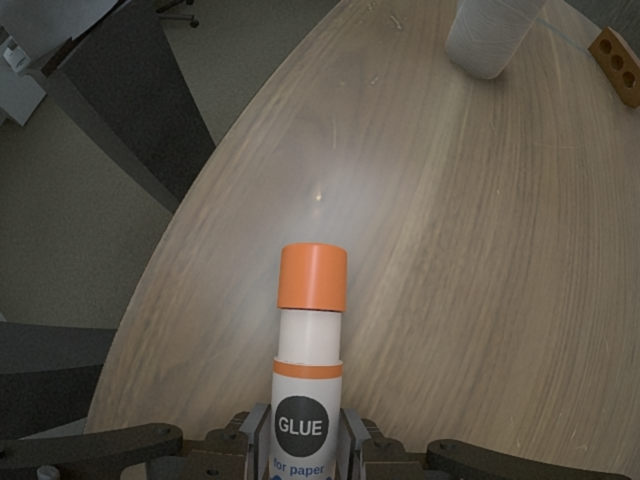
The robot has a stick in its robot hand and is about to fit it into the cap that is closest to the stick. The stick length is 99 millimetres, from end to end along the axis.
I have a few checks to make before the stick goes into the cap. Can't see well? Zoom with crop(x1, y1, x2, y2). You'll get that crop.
crop(190, 230, 440, 480)
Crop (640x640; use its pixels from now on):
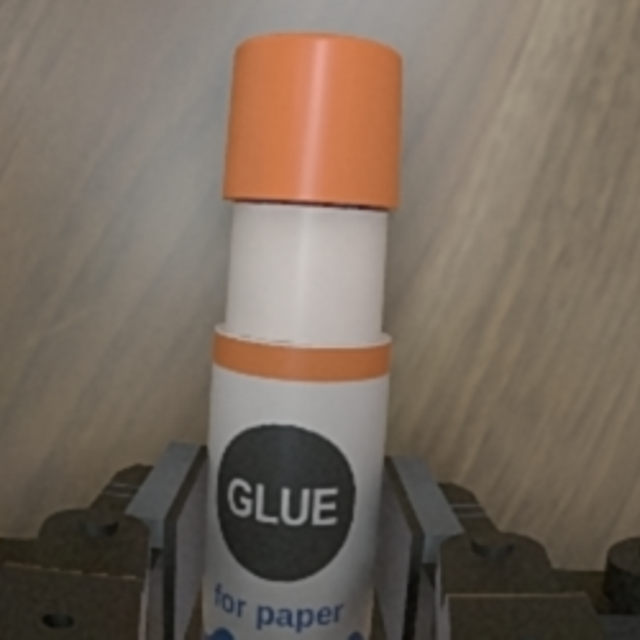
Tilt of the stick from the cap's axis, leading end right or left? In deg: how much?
0°
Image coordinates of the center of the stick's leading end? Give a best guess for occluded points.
[310, 208]
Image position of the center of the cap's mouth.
[310, 205]
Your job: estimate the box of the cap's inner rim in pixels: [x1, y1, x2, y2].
[231, 199, 390, 209]
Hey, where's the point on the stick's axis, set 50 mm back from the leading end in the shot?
[292, 506]
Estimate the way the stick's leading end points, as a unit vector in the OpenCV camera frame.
[0.06, -0.96, 0.27]
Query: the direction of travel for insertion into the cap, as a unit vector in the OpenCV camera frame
[0.05, -0.96, 0.27]
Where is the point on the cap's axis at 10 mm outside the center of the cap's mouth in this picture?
[307, 267]
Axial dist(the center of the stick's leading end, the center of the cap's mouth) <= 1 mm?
yes
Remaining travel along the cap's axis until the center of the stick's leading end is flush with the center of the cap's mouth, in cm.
0.06 cm
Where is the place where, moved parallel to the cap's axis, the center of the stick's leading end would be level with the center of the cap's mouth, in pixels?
[310, 205]
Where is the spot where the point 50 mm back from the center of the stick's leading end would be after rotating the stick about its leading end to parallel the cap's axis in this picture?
[295, 505]
